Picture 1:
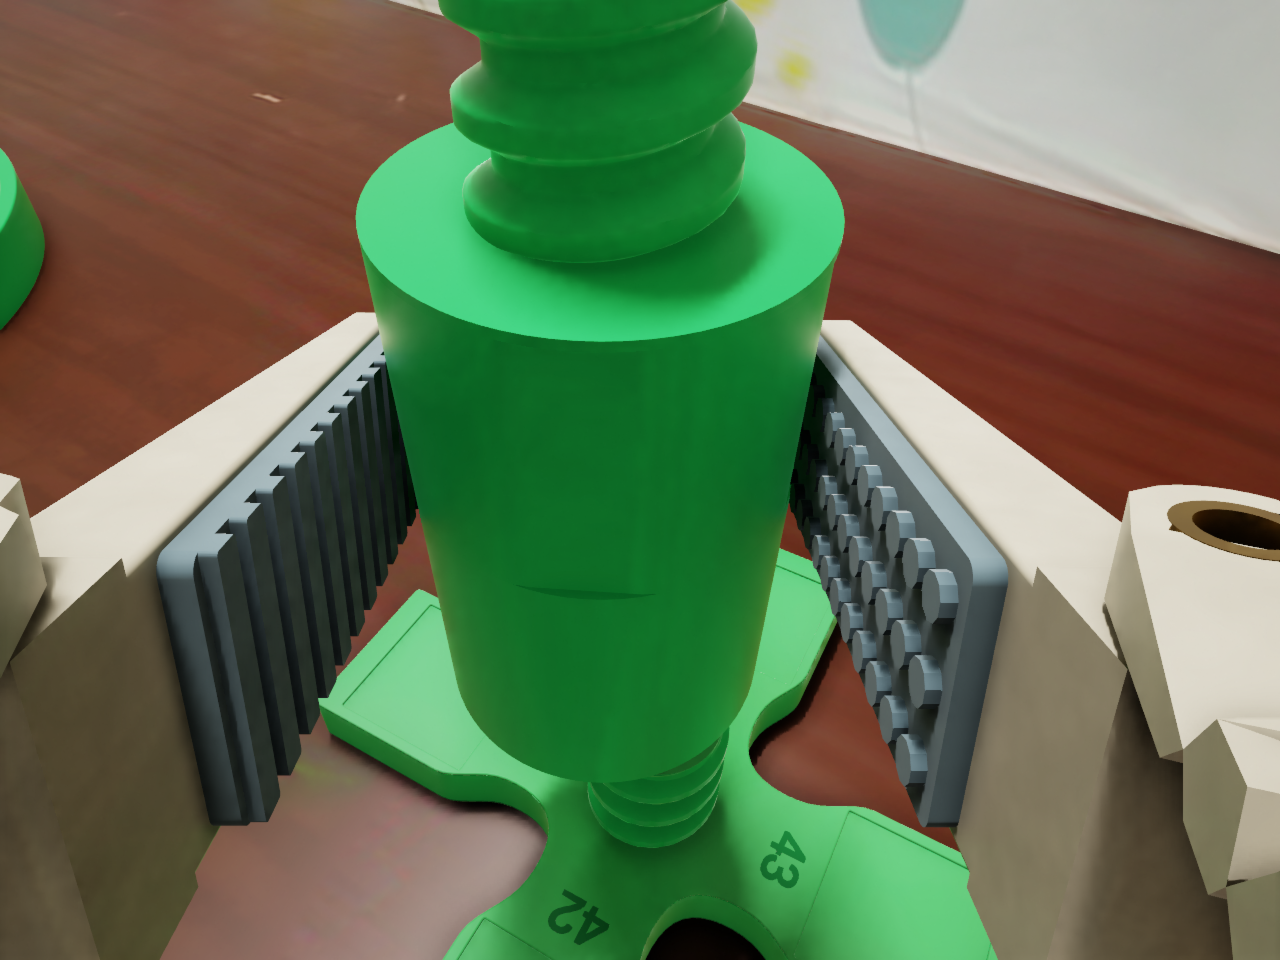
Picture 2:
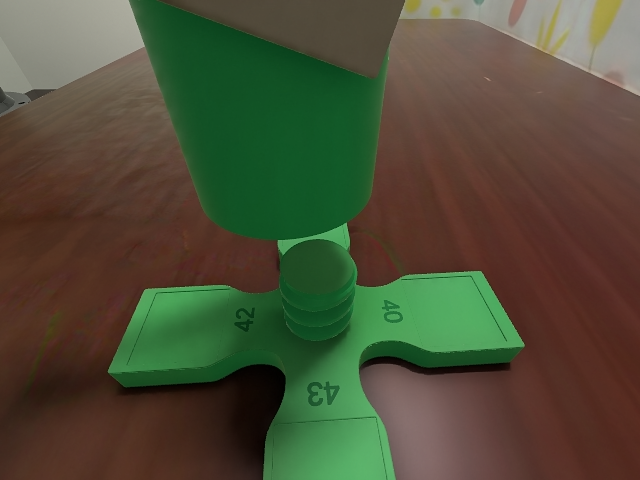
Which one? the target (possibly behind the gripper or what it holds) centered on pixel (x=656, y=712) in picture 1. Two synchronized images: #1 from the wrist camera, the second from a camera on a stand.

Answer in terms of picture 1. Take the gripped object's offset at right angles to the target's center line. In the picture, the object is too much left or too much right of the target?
Too much left
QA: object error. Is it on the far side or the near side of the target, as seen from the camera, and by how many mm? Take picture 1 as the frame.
Near side, 3.5 mm
